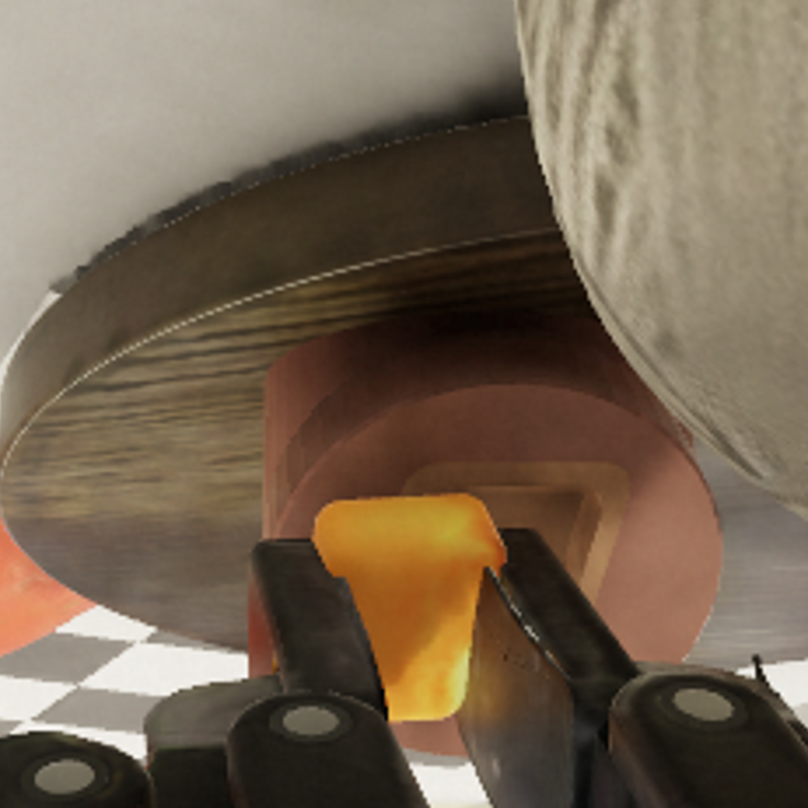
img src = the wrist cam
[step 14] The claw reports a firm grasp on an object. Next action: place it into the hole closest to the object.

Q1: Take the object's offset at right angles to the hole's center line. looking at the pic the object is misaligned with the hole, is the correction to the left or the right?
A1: to the right

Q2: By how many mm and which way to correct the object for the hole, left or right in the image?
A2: 11 mm right

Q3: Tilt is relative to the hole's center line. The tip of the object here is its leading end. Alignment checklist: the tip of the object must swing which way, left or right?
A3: right

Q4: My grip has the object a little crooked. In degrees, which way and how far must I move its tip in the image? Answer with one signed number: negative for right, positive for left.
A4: -4°

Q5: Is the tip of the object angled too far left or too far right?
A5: Too far left

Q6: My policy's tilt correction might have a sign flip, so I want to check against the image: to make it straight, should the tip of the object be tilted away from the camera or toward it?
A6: The tip should be tilted away from the camera.

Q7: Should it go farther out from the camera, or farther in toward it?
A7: Farther out from the camera, 10 mm.
